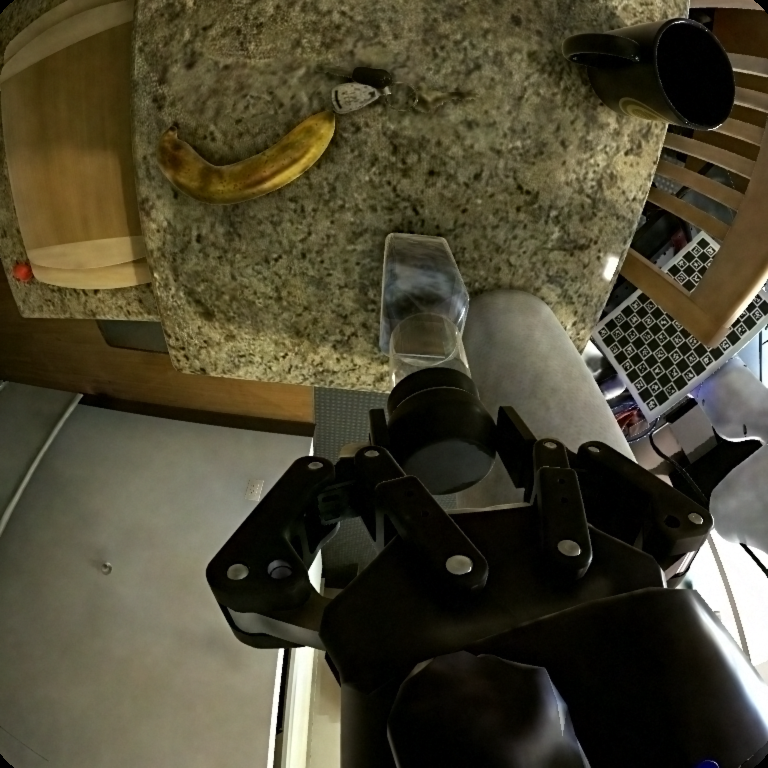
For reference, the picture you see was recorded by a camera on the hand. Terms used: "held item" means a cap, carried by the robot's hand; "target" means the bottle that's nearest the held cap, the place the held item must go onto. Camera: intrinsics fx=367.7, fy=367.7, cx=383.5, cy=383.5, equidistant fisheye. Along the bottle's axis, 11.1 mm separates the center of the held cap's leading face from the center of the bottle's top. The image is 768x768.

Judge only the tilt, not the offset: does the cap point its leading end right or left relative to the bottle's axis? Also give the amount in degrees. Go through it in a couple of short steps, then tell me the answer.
Leading end at [433, 404]
30 mm back along its center line: [442, 448]
If it were straight, that would be at [438, 449]
The difference has a component of 4.1 px right
At about 2.19 px/mm, that's 4.1 / 2.19 = 1.9 mm
Its rear end leans asin(1.9 / 30) = 4° that way, so its leading end points left
=> left, 4°
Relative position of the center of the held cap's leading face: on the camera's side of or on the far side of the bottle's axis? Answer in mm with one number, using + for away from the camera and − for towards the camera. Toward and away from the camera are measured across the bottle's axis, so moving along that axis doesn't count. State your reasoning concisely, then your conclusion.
Leading end at [433, 404], bottle at [431, 386]
Gap along the axis ≈ 11.1 mm
Pushed straight on, it lands at [431, 389]
Its miss has a component of 3.0 px away from the camera
Scale that way ≈ 1.39 px/mm
Offset = 3.0 / 1.39 = 2.2 mm
=> 2.2
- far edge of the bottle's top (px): [434, 414]
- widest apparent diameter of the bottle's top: 80 px
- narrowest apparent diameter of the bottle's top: 60 px
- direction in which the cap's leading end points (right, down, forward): [-0.04, -0.63, 0.77]
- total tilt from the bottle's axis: 4°
